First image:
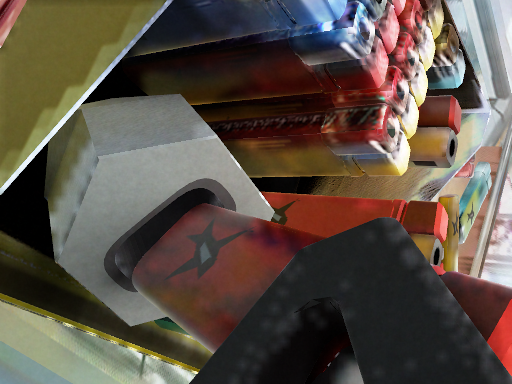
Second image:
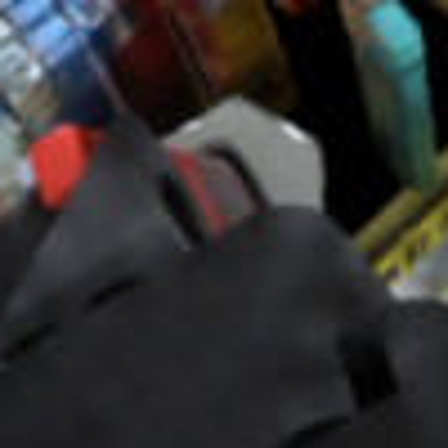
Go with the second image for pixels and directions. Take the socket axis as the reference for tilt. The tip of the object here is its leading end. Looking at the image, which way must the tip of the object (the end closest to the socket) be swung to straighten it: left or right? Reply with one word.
left
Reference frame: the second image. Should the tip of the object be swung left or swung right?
It should be swung left.
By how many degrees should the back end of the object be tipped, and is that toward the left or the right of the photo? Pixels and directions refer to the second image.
16.7°, toward the right.
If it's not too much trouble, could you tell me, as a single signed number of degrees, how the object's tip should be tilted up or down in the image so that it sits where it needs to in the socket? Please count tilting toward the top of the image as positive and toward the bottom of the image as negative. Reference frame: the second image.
+9.7°
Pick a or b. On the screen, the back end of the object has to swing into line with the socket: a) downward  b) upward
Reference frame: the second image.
a
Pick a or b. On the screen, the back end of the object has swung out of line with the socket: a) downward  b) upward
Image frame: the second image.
b
